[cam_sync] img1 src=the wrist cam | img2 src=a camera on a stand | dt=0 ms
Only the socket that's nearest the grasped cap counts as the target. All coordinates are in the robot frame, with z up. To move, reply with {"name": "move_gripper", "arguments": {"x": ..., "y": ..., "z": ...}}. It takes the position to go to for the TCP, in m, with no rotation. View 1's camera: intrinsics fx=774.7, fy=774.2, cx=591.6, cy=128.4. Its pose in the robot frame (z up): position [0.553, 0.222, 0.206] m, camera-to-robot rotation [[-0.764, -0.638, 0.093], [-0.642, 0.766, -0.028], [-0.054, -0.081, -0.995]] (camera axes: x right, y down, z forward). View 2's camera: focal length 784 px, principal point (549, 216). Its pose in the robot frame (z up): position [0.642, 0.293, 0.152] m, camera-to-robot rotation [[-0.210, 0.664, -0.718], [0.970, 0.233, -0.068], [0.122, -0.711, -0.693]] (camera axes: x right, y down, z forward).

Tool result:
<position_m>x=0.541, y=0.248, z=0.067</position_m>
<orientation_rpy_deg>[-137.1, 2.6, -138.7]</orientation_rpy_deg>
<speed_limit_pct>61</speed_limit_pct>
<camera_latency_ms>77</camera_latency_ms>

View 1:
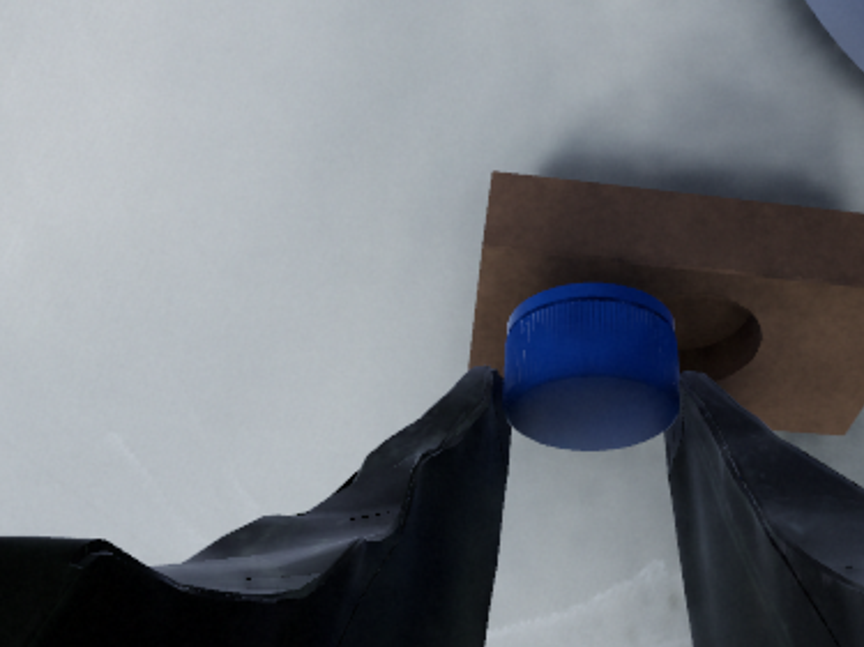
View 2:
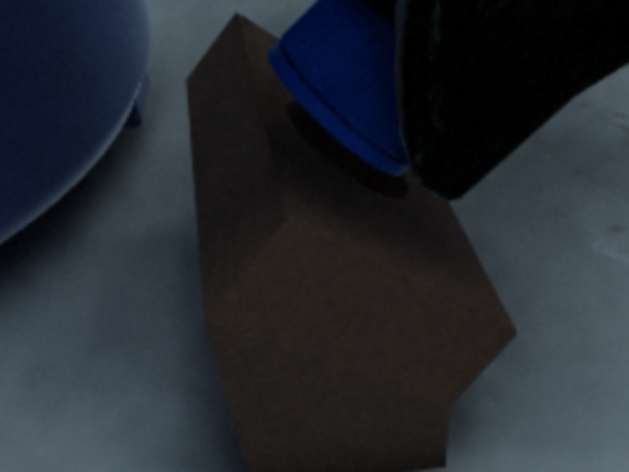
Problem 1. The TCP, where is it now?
x=0.541, y=0.248, z=0.067
